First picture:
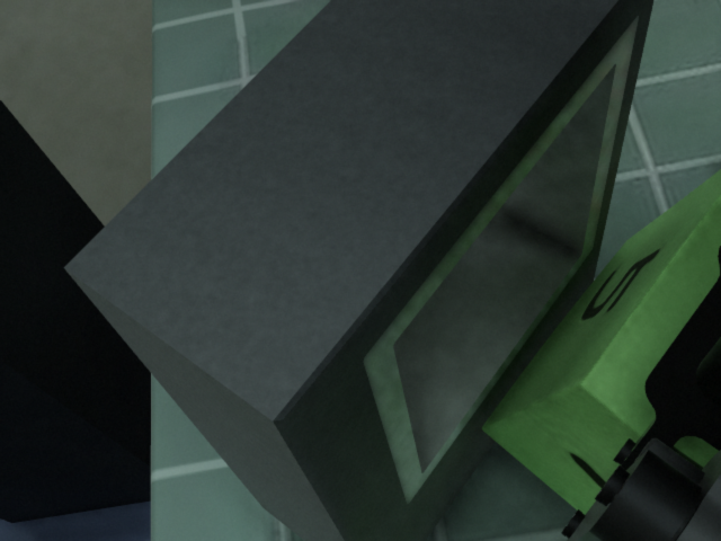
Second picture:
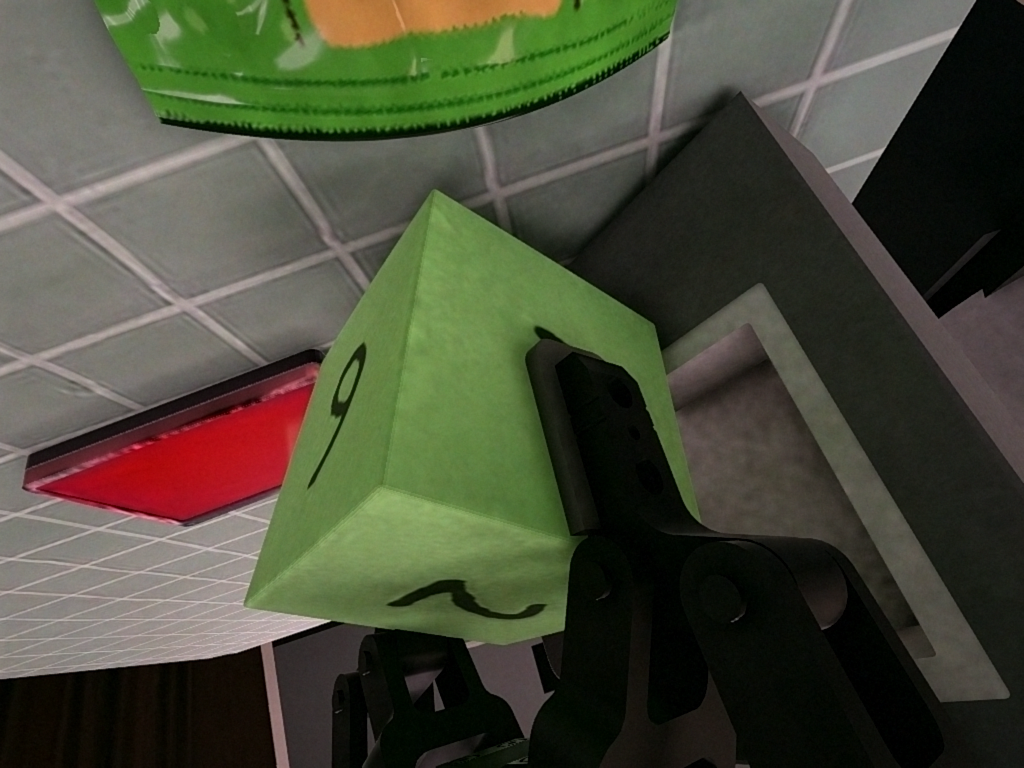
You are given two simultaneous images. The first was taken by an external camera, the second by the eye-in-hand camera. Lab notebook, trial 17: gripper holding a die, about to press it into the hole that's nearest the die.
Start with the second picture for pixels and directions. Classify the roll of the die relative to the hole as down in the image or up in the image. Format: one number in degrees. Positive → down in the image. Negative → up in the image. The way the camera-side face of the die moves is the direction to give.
-1
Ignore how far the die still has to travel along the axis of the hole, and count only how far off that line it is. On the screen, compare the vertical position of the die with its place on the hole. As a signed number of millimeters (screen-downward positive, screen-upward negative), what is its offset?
-12 mm
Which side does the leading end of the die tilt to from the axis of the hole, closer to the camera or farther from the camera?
Closer
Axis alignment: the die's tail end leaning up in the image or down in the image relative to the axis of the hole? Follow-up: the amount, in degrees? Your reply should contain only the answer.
Up, 19°
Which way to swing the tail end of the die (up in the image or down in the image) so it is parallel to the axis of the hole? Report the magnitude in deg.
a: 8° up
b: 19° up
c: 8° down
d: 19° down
d
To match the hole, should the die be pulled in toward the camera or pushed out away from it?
Pulled in
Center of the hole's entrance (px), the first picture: (509, 288)
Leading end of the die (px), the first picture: (606, 293)
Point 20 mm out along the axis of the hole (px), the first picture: (590, 335)
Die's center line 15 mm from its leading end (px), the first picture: (656, 334)
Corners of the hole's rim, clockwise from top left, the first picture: (617, 60), (581, 255), (421, 475), (392, 343)
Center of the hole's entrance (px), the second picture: (689, 517)
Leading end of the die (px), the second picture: (581, 486)
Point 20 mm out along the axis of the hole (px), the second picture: (641, 526)
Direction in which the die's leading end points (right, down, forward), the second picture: [0.81, 0.37, 0.46]
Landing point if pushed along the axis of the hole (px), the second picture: (616, 483)
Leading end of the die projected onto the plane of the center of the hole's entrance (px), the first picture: (551, 263)
